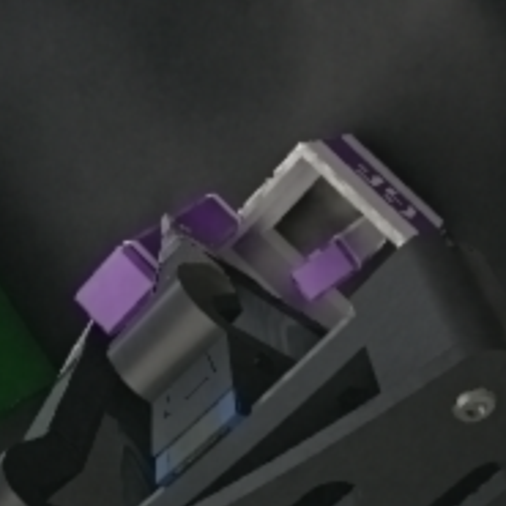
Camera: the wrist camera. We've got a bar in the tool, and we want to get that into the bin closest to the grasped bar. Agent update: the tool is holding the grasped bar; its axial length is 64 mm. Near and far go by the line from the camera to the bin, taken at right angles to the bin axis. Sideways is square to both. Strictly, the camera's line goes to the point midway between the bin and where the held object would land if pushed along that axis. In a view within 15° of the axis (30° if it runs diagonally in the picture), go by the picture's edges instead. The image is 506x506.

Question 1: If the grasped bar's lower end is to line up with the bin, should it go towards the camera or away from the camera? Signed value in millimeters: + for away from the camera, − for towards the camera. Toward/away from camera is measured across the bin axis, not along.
-16.4
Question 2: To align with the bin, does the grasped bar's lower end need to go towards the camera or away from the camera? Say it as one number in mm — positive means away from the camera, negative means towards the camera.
-16.4
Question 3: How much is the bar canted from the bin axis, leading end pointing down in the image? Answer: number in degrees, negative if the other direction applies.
-5
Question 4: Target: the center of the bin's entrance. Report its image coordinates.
[305, 259]
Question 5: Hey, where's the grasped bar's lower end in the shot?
[210, 228]
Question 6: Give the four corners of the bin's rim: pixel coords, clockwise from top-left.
[301, 155], [410, 258], [309, 360], [206, 259]
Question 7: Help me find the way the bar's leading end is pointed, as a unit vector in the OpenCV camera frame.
[0.31, -0.03, 0.95]
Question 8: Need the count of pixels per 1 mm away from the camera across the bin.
3.2
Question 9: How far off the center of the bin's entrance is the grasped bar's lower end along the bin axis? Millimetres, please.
Hard to tell at this size: about 5 to 32 mm. A closer look would settle it.
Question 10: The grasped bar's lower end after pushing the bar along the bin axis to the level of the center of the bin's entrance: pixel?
[226, 221]
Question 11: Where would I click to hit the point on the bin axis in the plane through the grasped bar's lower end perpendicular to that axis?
[294, 268]
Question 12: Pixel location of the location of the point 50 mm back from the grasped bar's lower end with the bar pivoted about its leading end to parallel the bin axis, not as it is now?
[139, 255]
